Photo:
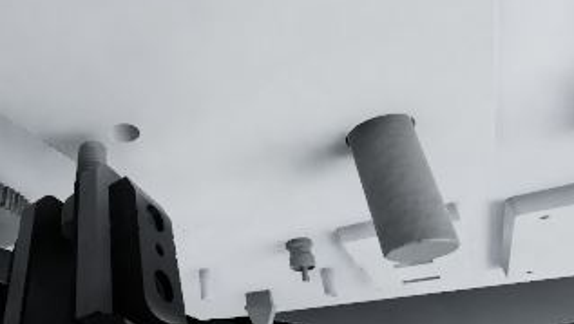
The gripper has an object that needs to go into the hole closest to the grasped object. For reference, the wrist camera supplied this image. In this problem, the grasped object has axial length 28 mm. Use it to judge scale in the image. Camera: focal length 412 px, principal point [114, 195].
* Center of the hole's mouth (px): [123, 133]
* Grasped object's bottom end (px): [92, 150]
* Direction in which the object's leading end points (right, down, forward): [0.03, -0.78, 0.63]
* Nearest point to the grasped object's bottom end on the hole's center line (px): [123, 149]
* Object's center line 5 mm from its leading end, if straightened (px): [91, 165]
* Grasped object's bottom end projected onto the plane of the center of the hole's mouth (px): [93, 135]
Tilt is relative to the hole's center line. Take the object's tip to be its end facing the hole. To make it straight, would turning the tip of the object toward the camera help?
Yes
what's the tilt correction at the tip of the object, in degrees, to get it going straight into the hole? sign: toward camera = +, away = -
+11°
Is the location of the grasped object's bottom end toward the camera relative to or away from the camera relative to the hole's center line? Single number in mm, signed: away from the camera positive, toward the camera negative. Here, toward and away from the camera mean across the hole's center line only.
1.2
